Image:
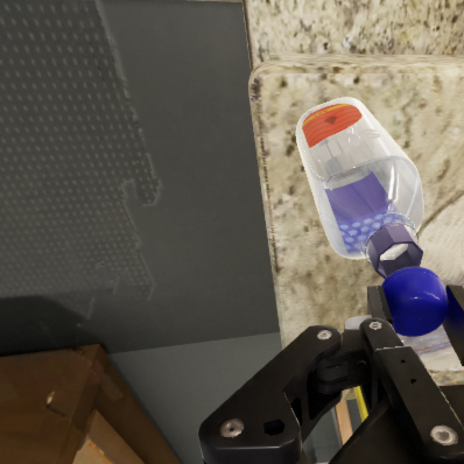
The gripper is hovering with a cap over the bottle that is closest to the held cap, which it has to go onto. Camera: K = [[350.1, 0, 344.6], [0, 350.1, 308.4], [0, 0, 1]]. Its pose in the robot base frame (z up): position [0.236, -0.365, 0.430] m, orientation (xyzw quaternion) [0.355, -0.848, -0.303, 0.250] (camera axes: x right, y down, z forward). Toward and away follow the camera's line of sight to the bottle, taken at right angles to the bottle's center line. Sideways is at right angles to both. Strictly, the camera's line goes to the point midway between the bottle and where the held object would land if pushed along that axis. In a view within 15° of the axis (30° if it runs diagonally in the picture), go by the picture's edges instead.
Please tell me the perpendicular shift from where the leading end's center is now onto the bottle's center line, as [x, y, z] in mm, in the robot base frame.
[4.7, -2.7, 0.0]
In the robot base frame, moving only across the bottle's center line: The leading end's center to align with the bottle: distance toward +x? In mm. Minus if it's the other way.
5
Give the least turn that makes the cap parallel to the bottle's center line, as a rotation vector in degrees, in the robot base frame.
[9, -7, 0]
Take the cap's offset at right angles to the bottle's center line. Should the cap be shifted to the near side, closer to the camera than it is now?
Yes
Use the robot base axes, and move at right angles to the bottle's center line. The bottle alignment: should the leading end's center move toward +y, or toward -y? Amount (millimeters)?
3 mm -y
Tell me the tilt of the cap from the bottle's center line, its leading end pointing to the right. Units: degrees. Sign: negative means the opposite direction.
10.1
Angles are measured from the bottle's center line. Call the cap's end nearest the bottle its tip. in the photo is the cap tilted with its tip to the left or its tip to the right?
right
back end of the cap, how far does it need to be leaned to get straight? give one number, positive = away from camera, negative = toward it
+5.3°
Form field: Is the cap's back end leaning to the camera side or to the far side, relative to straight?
The back end leans 5.3° to the camera side.
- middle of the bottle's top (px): (399, 261)
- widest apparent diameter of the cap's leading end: 63 px
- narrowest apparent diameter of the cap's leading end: 45 px
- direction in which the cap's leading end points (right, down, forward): [-0.01, -0.71, 0.71]
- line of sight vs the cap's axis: 43.1°
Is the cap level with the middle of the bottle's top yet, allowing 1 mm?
no
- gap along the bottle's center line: 16 mm
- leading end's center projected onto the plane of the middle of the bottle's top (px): (399, 269)
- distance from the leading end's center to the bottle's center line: 5 mm
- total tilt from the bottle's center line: 11.4°
